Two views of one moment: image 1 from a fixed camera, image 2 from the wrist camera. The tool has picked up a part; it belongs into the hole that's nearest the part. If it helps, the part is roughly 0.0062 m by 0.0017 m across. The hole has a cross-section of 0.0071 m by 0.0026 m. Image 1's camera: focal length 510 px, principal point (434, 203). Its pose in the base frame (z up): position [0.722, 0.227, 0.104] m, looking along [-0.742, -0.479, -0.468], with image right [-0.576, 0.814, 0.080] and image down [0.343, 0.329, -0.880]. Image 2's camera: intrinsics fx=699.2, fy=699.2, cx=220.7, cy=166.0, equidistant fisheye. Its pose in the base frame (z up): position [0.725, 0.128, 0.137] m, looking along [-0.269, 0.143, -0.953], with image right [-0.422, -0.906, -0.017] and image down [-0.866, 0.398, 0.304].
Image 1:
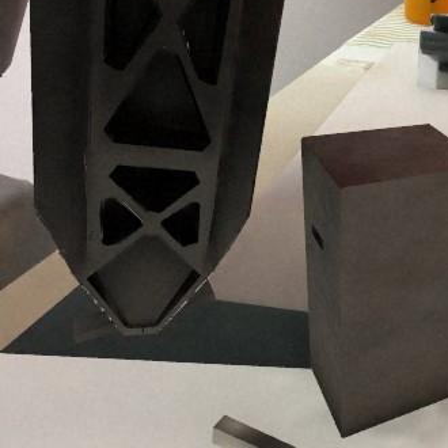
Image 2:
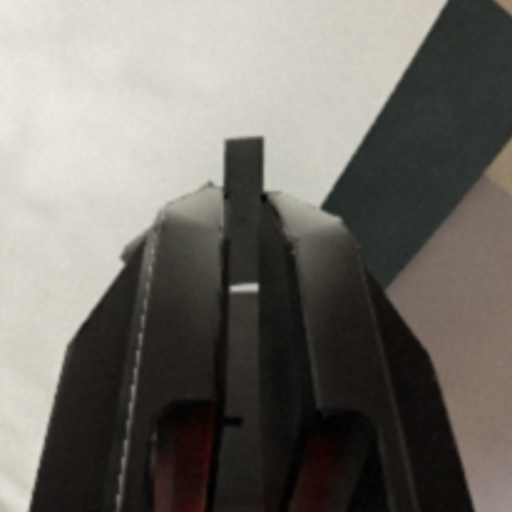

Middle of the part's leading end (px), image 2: (241, 283)
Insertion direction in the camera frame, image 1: [0.87, -0.16, 0.46]
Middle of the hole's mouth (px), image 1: (317, 236)
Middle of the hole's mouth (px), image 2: (220, 421)

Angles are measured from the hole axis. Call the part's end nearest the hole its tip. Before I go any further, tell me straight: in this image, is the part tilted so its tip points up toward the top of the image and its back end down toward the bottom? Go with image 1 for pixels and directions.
Yes

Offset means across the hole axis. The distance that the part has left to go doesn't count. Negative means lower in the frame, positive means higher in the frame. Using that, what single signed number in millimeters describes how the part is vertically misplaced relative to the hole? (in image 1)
-6 mm

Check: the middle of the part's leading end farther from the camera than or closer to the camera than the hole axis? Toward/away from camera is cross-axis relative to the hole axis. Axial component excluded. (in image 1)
Farther

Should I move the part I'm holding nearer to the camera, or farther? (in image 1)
I should move it nearer.

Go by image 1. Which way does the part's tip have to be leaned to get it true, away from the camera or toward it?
Away

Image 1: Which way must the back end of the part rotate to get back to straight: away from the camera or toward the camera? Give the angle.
Toward the camera, 1.9°
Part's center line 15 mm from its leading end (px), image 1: (127, 315)
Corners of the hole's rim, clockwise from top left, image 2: (198, 415), (242, 416), (242, 426), (197, 425)
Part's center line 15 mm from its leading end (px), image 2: (242, 192)
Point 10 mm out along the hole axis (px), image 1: (266, 246)
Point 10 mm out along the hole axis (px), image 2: (221, 370)
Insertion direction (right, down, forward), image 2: [-0.02, 0.95, 0.30]
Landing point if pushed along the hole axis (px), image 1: (314, 266)
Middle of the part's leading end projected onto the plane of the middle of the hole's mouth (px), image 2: (238, 388)
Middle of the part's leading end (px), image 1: (212, 289)
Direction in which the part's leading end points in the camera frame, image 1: [0.87, -0.26, 0.43]

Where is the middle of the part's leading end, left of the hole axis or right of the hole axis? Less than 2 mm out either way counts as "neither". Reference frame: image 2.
Right

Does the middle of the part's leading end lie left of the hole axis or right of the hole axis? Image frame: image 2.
Right
